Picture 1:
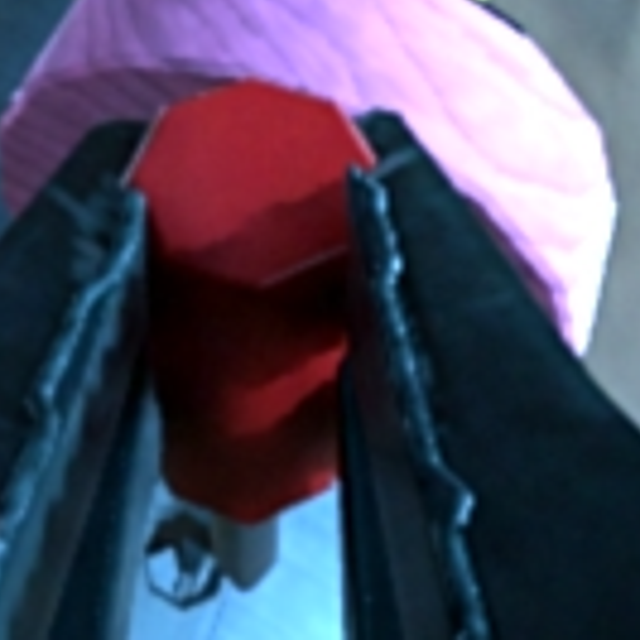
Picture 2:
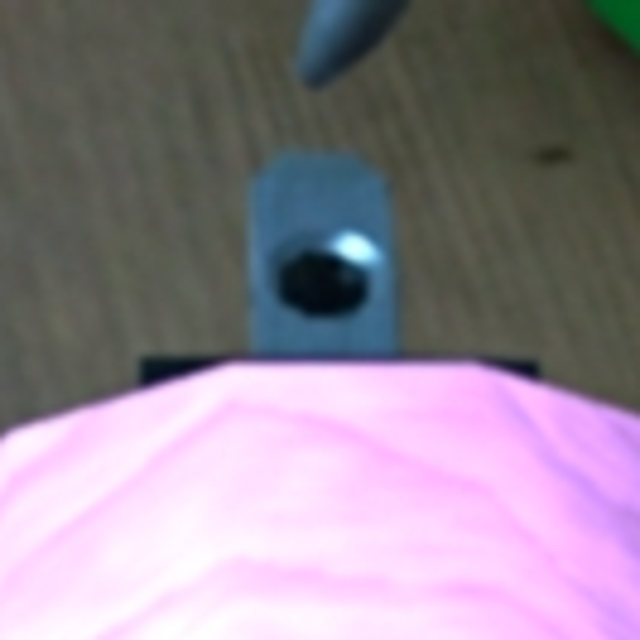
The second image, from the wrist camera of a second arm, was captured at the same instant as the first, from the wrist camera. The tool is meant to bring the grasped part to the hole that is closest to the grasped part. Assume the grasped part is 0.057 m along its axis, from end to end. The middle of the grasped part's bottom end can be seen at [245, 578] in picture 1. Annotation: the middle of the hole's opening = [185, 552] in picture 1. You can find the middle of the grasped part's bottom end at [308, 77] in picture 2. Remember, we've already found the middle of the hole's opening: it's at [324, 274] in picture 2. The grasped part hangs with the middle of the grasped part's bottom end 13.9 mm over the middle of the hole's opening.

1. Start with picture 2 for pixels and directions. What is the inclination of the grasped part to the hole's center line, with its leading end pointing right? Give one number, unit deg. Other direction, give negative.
-28
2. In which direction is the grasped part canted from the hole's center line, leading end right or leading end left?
Left
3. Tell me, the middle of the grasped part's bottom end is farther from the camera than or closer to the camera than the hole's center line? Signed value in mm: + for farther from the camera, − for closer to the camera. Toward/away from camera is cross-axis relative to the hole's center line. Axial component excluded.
+4.0
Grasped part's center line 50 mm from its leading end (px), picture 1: [252, 237]
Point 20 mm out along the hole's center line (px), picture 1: [281, 509]
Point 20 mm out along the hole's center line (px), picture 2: [331, 41]
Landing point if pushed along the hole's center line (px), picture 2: [305, 235]
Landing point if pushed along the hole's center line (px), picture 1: [179, 603]
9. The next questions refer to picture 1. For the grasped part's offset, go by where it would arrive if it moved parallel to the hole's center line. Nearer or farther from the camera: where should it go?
farther
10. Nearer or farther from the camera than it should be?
nearer
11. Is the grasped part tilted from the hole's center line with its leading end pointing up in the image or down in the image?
Down
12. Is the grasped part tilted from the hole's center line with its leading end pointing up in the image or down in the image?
Down
